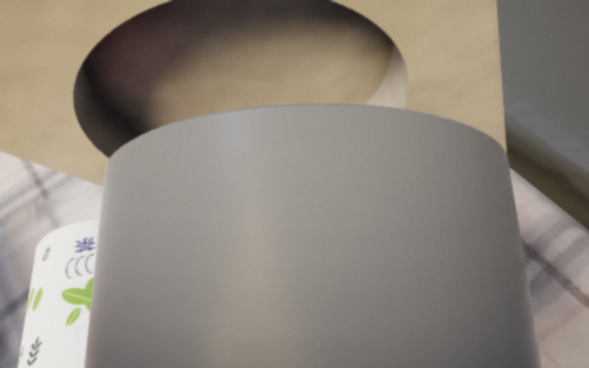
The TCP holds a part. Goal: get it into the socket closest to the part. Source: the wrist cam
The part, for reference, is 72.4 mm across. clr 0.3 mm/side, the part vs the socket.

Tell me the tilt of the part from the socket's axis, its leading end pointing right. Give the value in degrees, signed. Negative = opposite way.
7

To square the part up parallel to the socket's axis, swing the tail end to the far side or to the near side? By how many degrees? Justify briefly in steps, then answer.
If it were straight, the part would be seen about 66° from end-on
It's seen about 74° from end-on
Its tail end leans 74 - 66 = 8° to the far side, so its leading end points to the near side
Final answer: Near side, 8 deg

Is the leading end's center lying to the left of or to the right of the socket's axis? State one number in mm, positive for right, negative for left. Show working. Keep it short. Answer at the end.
Leading end at (305, 190), socket at (251, 126)
Gap along the axis ≈ 20.7 mm
Pushed straight in, it lands at (291, 106)
Its miss has a component of 41.8 px right
Scale that way ≈ 4.37 px/mm
Offset = 41.8 / 4.37 = 9.6 mm
Final answer: 9.6

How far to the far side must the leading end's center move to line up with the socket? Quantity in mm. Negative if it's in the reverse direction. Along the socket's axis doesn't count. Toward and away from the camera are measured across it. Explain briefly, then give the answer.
Leading end at (305, 190), socket at (251, 126)
Gap along the axis ≈ 20.7 mm
Pushed straight in, it lands at (291, 106)
Its miss has a component of 14.3 px to the near side
Scale that way ≈ 2.55 px/mm
Offset = 14.3 / 2.55 = 5.6 mm
Final answer: 5.6

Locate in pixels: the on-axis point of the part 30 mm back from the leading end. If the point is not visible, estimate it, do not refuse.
(309, 351)

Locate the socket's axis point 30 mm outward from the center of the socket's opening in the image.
(265, 249)

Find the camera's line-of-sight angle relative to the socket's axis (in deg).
56 deg

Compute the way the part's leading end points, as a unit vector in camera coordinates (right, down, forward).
[-0.02, -0.96, 0.28]

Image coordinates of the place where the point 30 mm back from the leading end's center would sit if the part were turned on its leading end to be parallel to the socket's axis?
(330, 350)

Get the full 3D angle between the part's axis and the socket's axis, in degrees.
10 deg

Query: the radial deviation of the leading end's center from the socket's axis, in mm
11.1 mm
